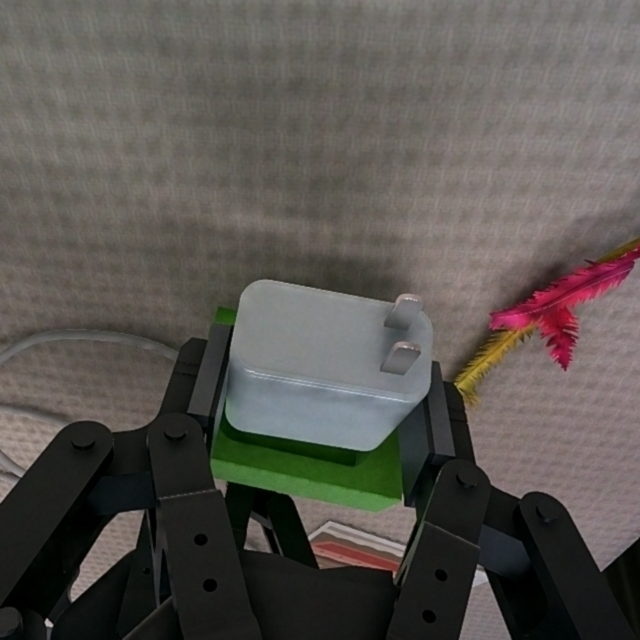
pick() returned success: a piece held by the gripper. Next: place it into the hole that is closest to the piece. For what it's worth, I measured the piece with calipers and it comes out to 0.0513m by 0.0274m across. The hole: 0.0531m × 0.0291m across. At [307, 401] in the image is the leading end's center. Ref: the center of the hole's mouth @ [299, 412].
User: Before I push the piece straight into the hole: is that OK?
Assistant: Not yet. Swing the piece's back end 4° right, pivoting on its leading end. Roll it 2° clockwise, as seen from its back end. Then guide it straight in.

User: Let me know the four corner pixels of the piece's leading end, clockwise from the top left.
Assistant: [237, 350], [387, 376], [380, 455], [222, 428]

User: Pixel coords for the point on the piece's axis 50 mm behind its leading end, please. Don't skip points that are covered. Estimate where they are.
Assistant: [334, 340]

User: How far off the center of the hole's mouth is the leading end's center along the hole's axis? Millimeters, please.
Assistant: 13.3 mm

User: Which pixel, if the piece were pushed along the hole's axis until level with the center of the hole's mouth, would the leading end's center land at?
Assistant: [299, 412]
